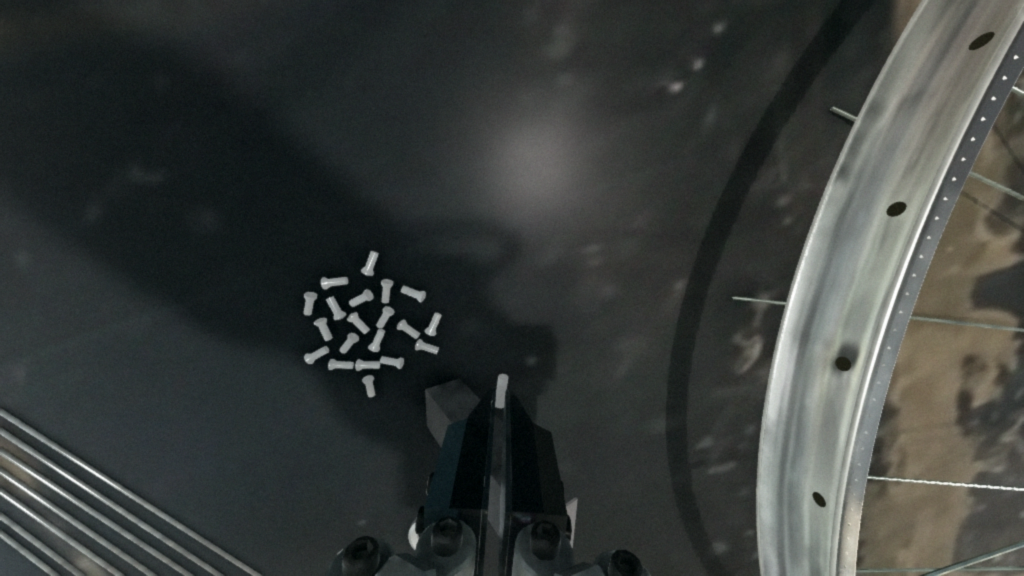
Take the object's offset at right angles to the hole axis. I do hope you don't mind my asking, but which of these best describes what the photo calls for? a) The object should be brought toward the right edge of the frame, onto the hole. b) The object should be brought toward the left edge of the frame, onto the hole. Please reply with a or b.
a

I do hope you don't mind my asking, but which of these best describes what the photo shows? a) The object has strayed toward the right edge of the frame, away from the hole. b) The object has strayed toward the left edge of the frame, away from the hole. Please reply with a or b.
b

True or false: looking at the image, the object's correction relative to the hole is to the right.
True

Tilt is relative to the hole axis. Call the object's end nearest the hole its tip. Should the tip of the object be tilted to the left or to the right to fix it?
The tip should be tilted to the right.

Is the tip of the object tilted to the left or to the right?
The tip is tilted to the left.

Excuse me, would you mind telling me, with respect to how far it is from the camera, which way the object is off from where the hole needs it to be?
Too near the camera

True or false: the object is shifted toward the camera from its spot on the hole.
True
